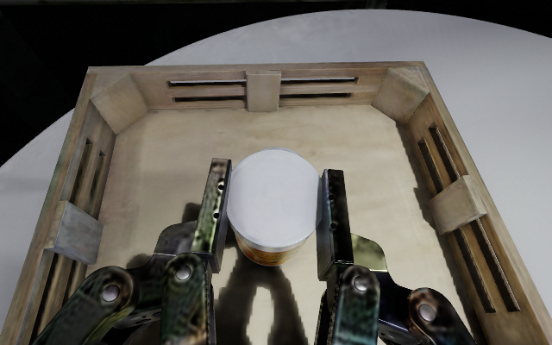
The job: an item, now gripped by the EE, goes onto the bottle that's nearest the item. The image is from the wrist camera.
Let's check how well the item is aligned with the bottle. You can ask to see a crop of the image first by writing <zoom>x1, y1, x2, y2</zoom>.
<zoom>110, 55, 400, 345</zoom>
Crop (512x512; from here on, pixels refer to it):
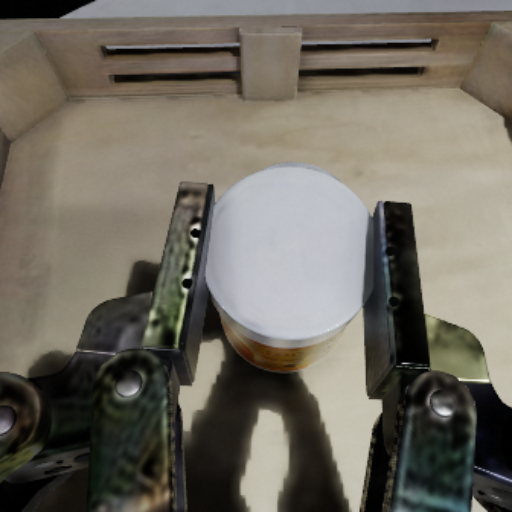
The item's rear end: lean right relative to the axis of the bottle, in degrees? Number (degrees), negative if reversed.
1
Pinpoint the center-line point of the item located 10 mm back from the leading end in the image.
(291, 249)
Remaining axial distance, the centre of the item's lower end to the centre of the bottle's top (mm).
16.2 mm
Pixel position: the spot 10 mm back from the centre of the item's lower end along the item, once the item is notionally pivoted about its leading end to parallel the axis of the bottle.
(290, 244)
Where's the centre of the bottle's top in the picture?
(296, 210)
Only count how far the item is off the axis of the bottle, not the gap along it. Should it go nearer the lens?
No
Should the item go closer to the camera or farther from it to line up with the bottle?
Farther
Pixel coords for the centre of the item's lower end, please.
(288, 262)
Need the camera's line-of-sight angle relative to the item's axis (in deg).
17
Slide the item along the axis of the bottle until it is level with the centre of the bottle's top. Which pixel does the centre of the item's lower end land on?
(285, 285)
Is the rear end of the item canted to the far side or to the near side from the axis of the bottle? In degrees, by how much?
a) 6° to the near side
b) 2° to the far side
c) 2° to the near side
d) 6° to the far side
a
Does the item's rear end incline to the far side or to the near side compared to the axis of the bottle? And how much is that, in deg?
6° to the near side
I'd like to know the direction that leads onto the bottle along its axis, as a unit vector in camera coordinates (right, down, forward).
[-0.05, 0.48, 0.87]
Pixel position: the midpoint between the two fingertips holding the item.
(292, 213)
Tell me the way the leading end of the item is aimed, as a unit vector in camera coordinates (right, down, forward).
[-0.07, 0.39, 0.92]
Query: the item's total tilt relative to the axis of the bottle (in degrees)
6
